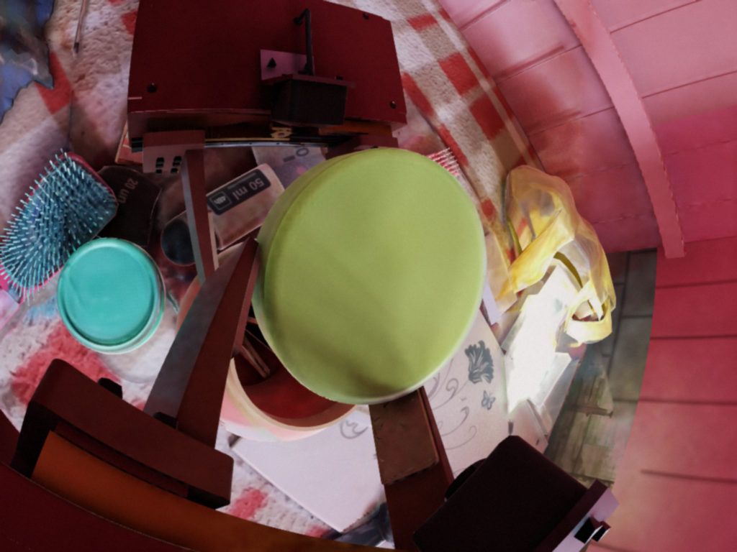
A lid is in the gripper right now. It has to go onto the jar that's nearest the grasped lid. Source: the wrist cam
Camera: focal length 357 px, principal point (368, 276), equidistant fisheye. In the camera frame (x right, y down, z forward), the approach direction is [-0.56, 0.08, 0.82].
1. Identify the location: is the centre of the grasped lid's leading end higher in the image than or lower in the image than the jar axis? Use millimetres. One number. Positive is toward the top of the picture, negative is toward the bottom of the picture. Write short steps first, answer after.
Leading end at (371, 275), jar at (313, 349)
Gap along the axis ≈ 46.5 mm
Pushed straight on, it lands at (313, 284)
Its miss has a component of 65.3 px toward the top of the picture
Scale that way ≈ 2.19 px/mm
Offset = 65.3 / 2.19 = 29.8 mm
Answer: 29.8

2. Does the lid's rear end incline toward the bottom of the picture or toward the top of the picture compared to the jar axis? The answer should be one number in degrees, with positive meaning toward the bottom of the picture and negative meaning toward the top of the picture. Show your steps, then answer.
Leading end at (371, 275)
10 mm back along its center line: (387, 281)
If it were straight, that would be at (389, 272)
The difference has a component of 8.4 px toward the bottom of the picture
At about 3.07 px/mm, that's 8.4 / 3.07 = 2.7 mm
Its rear end leans asin(2.7 / 10) = 16° that way, so its leading end points toward the top of the picture
Answer: 16

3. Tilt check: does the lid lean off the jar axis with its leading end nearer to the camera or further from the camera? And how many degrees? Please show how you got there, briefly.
Leading end at (371, 275)
10 mm back along its center line: (387, 281)
If it were straight, that would be at (389, 272)
The difference has a component of 1.2 px nearer to the camera
At about 2.47 px/mm, that's 1.2 / 2.47 = 0.5 mm
Its rear end leans asin(0.5 / 10) = 3° that way, so its leading end points further from the camera
Answer: 3° further

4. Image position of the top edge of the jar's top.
(316, 263)

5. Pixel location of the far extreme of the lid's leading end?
(457, 285)

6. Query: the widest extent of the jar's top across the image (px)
168

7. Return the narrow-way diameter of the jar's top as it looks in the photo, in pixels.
153

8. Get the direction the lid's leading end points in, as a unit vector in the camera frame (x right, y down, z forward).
[-0.50, -0.19, 0.85]
